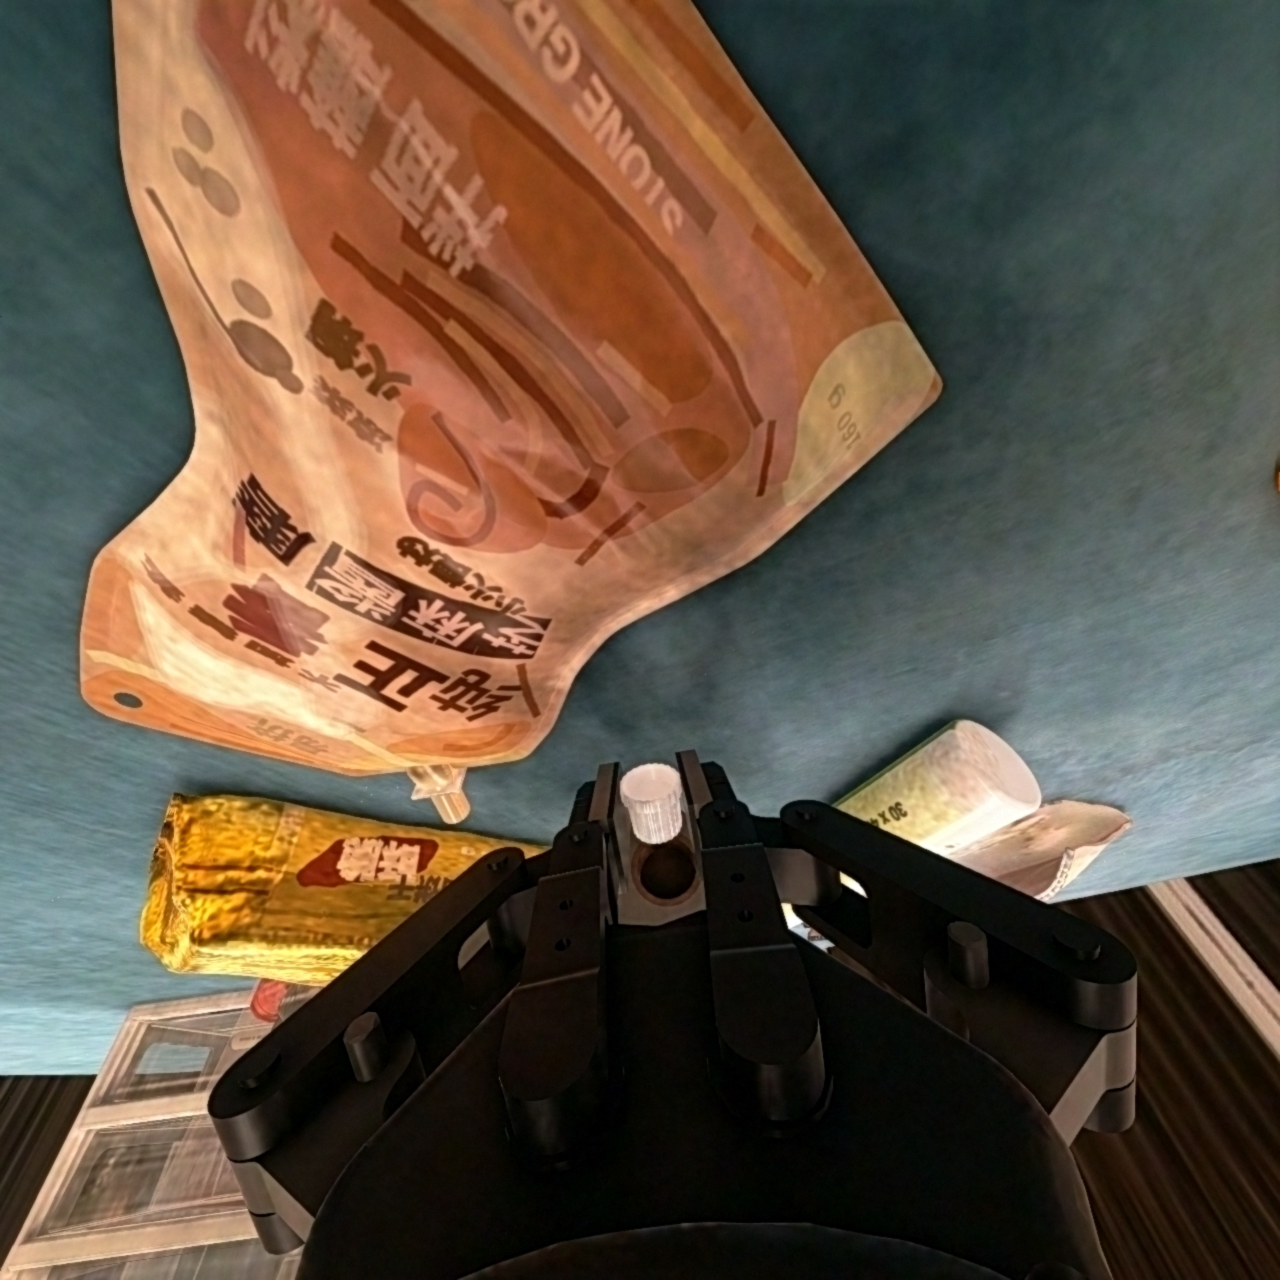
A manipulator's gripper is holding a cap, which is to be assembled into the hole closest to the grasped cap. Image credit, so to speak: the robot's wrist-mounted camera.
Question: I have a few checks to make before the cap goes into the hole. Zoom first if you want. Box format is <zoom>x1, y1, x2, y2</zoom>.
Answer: <zoom>560, 730, 780, 950</zoom>
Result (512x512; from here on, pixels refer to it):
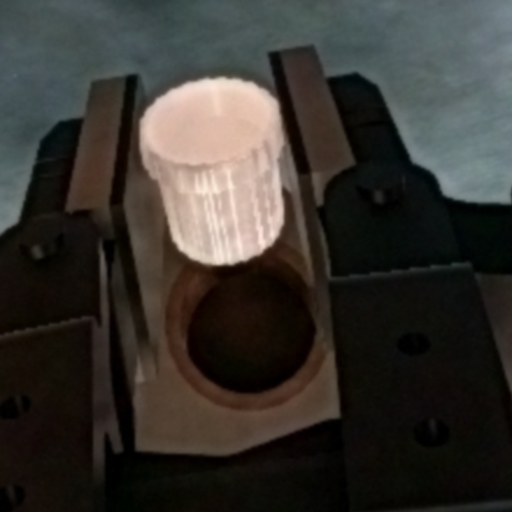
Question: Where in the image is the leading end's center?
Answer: (227, 224)
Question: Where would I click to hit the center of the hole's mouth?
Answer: (247, 318)
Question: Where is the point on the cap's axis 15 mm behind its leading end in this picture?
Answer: (211, 135)
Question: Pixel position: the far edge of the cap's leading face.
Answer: (221, 185)
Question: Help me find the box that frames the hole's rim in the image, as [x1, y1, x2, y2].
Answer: [179, 249, 316, 393]
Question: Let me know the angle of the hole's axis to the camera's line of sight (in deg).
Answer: 18 degrees
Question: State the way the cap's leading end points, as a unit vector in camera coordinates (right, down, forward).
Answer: [0.16, 0.92, 0.35]
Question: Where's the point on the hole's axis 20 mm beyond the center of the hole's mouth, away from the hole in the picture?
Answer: (239, 269)
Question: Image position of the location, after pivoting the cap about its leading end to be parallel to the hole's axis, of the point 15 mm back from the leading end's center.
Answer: (219, 177)
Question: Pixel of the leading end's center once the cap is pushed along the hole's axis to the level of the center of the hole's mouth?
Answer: (241, 297)
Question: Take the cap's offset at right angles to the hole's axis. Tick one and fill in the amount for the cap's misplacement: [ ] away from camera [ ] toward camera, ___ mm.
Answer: Away from camera, 3.2 mm
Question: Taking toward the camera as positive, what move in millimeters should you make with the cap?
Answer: 3.2 mm
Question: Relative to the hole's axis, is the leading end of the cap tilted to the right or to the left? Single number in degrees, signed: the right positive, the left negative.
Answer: 0
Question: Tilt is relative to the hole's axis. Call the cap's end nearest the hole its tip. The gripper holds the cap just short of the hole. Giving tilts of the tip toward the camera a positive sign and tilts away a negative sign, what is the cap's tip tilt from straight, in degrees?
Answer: +26°
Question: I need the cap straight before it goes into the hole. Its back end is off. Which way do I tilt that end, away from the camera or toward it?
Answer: Toward the camera.
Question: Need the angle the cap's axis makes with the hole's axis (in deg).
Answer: 26 degrees
